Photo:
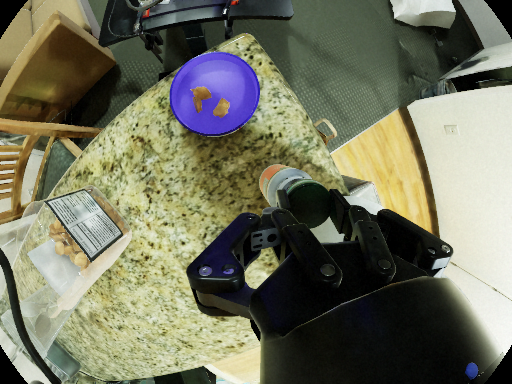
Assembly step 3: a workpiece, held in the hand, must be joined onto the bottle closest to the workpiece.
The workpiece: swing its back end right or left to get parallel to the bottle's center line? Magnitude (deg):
right, 8°
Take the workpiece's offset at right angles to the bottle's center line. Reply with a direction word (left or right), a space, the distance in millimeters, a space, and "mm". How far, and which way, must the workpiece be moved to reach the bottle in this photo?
left 1.7 mm
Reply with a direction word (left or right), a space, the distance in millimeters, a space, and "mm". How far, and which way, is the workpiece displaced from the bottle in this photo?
right 1.7 mm
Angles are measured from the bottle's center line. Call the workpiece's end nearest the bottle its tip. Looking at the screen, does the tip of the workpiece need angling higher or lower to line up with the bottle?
Lower
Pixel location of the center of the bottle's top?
(299,198)
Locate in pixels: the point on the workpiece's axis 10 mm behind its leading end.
(308,205)
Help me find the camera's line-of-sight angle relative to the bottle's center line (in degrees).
22°
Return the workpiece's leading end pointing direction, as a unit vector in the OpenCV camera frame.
[0.04, -0.31, 0.95]
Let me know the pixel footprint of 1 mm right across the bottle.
1.0
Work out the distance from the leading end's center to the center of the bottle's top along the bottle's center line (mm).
13.6 mm
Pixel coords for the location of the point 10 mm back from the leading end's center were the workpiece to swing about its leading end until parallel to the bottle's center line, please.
(310,204)
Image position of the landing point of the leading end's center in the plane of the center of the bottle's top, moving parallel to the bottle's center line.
(301,198)
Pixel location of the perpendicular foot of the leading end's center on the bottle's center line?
(304,202)
